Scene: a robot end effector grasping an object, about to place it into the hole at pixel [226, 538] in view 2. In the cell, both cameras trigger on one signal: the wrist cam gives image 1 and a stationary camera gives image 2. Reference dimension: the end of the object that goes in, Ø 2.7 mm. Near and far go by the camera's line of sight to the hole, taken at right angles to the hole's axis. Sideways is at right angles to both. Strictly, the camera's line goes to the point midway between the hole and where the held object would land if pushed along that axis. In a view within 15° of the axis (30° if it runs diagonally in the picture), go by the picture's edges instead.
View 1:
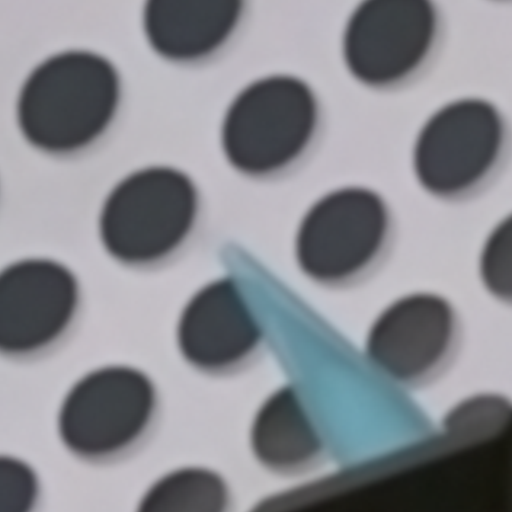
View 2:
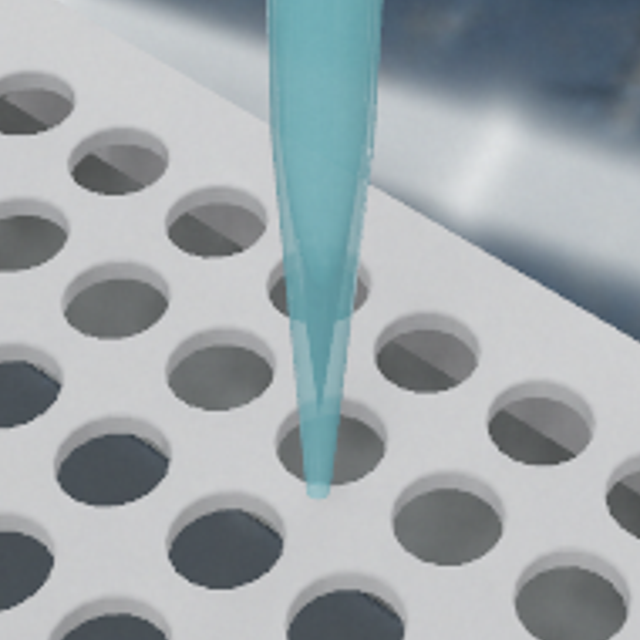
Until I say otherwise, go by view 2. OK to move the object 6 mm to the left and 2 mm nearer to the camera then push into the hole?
Not yet. Swing the object's back end 4° nearer to the camera, pivoting on its leading end. Then make that move, and guide it straight in.
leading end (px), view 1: [229, 251]
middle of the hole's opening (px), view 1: [229, 327]
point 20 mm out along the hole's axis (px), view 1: [335, 445]
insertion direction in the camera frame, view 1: [-0.34, -0.39, 0.86]
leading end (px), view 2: [318, 490]
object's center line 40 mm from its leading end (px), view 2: [326, 12]
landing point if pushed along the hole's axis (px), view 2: [318, 504]
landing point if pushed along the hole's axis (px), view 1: [221, 243]
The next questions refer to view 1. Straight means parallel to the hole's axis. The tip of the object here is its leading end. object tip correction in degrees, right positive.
-2
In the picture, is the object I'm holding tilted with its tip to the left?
No
